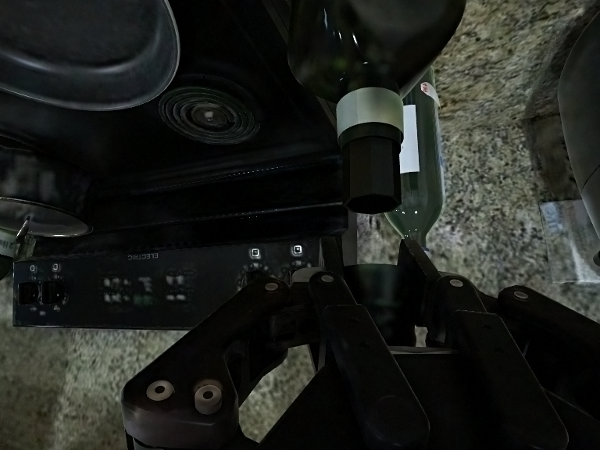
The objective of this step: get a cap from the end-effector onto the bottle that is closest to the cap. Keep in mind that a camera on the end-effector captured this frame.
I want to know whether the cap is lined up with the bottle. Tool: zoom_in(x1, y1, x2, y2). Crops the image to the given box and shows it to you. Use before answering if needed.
zoom_in(260, 110, 480, 330)
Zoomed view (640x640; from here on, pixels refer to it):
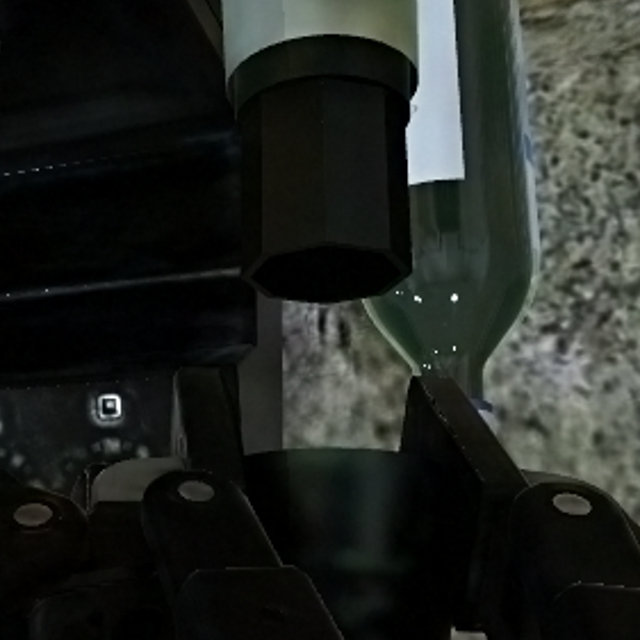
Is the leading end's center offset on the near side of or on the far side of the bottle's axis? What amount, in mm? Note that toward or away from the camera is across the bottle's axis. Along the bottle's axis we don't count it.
near side, 1.7 mm
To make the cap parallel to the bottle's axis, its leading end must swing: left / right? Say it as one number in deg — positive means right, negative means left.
0.4
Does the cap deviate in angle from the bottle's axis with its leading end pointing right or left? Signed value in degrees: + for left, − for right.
0.4
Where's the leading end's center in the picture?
(329, 470)
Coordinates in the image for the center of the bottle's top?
(324, 275)
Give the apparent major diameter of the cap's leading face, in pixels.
222 px
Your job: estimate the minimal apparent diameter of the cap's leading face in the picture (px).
44 px
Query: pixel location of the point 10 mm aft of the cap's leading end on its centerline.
(331, 542)
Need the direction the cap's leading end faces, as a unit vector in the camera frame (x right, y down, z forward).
[0.03, -0.95, 0.32]
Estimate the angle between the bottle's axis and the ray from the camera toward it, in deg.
68.1°
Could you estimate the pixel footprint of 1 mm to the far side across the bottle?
2.5
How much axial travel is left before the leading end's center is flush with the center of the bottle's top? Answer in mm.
30.3 mm
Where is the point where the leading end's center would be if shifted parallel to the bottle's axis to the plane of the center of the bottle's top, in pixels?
(325, 271)
